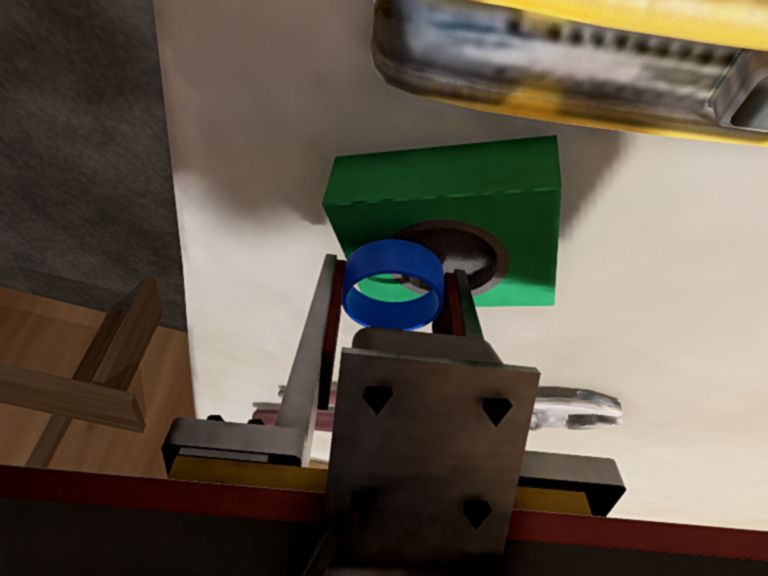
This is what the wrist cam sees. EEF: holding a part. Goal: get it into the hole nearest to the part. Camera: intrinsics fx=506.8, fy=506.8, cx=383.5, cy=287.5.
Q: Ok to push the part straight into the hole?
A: Not yet. Tilt the part's back end 6° left and 4° away from the camera, pivoting on its leading end. Shift the part 1.7 cm right and 0.1 cm away from the camera. Then guide it straight in.

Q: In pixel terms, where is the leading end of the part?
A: (393, 274)

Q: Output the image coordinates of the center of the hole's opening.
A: (445, 263)

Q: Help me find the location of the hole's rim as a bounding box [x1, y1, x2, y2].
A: [393, 227, 498, 293]

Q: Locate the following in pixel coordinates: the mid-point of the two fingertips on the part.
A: (390, 293)

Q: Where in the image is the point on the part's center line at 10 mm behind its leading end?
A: (392, 298)

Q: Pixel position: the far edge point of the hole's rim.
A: (439, 293)

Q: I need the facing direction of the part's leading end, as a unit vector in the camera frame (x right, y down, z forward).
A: [0.04, -0.77, 0.63]

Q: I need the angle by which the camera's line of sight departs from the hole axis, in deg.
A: 51°

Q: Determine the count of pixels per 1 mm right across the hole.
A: 3.0

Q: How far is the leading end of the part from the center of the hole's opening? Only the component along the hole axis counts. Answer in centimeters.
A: 0.8 cm

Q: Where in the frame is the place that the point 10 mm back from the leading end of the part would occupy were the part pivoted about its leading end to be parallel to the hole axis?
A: (389, 299)

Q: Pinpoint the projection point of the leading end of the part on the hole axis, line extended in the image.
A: (443, 282)

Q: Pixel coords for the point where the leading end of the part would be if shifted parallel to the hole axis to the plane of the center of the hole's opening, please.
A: (396, 255)

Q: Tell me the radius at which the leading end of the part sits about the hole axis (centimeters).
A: 1.7 cm
